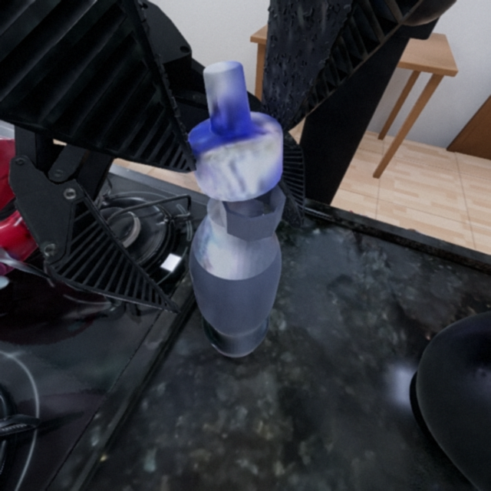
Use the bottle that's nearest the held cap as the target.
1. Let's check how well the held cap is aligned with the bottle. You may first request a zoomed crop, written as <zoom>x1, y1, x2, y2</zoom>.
<zoom>90, 0, 370, 280</zoom>
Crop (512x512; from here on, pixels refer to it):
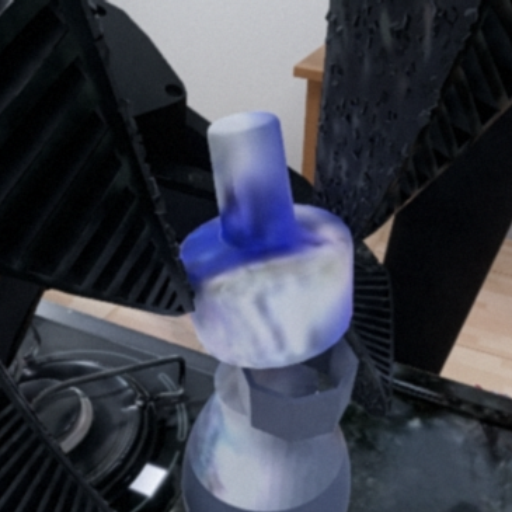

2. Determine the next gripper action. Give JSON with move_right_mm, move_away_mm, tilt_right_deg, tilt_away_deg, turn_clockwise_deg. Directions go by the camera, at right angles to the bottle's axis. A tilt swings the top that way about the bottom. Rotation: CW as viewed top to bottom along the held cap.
{"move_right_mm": 5.0, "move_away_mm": -3.5, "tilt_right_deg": 9, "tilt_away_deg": -4, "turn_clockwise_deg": 0}
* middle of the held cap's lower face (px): (273, 318)
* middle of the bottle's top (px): (297, 357)
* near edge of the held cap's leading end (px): (268, 370)
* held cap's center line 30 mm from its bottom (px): (243, 129)
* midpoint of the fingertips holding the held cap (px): (269, 300)
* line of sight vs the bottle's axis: 47 degrees

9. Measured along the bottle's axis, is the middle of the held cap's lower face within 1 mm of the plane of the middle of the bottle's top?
no
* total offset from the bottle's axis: 6.1 mm
